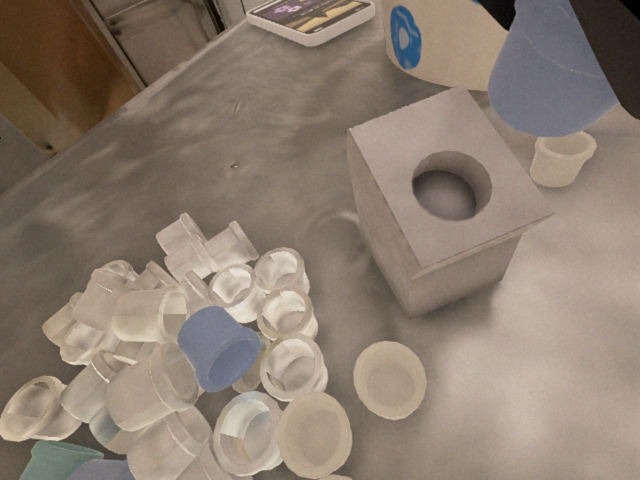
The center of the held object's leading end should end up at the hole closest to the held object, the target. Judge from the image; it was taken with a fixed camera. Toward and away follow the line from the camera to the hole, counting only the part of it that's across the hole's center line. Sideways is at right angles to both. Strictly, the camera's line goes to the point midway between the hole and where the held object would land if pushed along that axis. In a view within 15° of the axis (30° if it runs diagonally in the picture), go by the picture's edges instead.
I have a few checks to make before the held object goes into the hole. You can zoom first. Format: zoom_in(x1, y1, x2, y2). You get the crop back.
zoom_in(330, 0, 640, 310)
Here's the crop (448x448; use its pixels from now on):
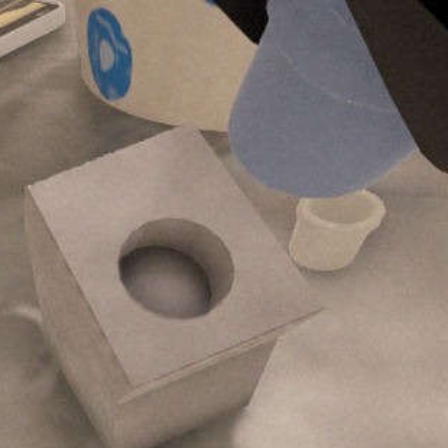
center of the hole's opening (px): (175, 266)
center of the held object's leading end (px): (311, 130)
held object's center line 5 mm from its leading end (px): (339, 93)
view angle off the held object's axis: 43 deg
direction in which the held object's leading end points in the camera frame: [0.16, 0.23, 0.96]
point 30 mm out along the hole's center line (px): (257, 147)
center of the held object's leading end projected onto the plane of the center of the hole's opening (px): (191, 279)
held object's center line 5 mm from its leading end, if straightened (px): (343, 90)
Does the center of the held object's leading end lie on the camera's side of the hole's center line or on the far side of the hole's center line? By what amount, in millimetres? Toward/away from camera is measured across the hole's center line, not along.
0.6 mm to the camera's side
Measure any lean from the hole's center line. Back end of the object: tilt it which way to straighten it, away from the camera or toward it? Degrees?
Away from the camera, 6°
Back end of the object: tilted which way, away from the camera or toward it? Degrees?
Toward the camera, 6°
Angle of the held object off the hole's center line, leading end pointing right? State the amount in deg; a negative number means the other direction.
1
